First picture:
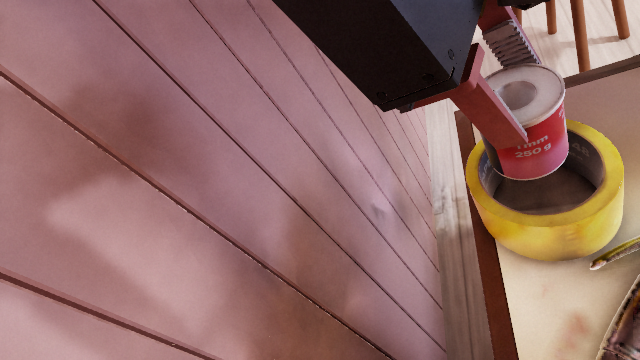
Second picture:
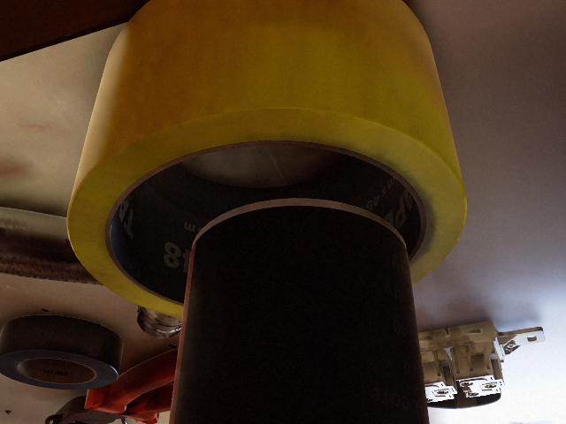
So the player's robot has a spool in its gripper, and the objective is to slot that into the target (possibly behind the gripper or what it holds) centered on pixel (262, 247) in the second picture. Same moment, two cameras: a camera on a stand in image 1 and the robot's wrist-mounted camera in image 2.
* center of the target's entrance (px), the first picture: (535, 167)
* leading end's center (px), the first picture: (527, 151)
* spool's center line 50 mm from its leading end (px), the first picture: (515, 103)
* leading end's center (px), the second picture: (298, 261)
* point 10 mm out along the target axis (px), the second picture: (261, 282)
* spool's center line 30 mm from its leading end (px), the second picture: (298, 384)
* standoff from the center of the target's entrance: 7.4 mm
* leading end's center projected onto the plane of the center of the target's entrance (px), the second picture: (297, 235)
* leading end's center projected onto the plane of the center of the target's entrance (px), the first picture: (528, 157)
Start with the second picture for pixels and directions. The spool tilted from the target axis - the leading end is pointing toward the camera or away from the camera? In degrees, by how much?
0°
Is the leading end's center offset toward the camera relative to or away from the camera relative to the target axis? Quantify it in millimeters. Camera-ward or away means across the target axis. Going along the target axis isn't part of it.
toward, 5.8 mm
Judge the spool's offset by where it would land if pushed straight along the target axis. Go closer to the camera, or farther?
Farther.
